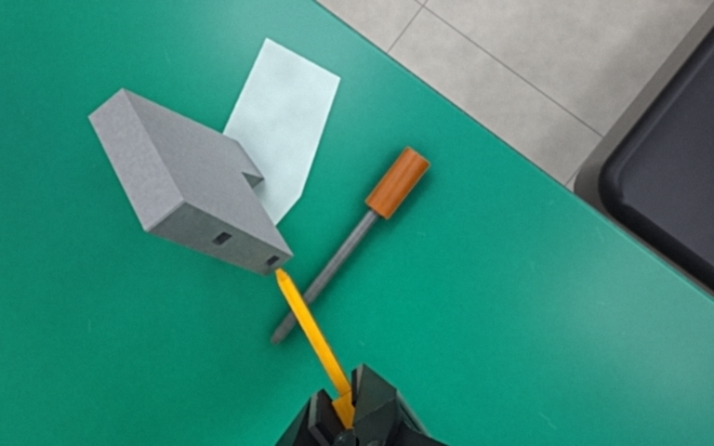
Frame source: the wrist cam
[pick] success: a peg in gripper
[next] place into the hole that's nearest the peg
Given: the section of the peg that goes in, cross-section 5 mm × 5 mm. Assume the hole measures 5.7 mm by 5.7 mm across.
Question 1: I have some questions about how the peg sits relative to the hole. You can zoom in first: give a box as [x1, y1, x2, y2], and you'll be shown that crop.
[250, 230, 360, 340]
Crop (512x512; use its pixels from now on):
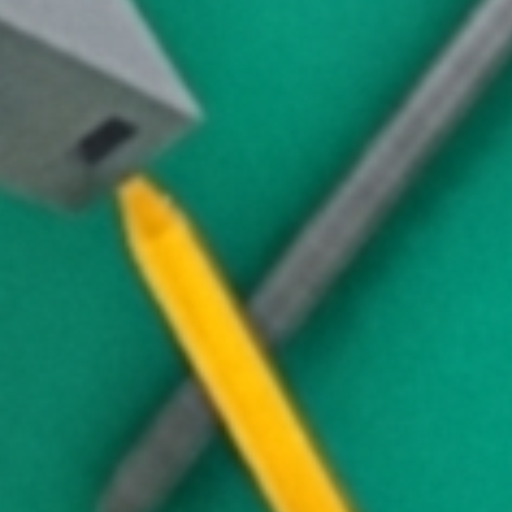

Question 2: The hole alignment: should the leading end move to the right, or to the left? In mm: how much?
left, 0.5 mm

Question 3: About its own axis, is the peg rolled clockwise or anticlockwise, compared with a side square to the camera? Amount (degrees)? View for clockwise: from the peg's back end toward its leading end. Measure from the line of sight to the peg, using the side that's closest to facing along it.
Can't tell exactly from this view: probably between 1° anticlockwise and 36° anticlockwise. I'd look again from closer, or from another side.

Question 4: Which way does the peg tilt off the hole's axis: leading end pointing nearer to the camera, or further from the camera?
nearer

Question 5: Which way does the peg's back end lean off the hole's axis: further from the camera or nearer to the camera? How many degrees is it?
further, 6°

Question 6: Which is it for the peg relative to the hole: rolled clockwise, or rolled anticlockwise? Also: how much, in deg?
Hard to tell from this view: somewhere between 35° clockwise and 1° clockwise. A closer look or another angle would help.
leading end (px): (132, 182)
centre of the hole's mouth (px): (101, 142)
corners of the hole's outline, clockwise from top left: (59, 156), (112, 115), (142, 129), (90, 169)
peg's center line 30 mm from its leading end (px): (304, 490)
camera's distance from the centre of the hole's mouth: 21.3 cm
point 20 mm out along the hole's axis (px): (215, 332)
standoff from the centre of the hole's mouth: 4.7 mm
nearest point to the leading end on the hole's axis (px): (127, 186)
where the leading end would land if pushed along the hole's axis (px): (105, 139)
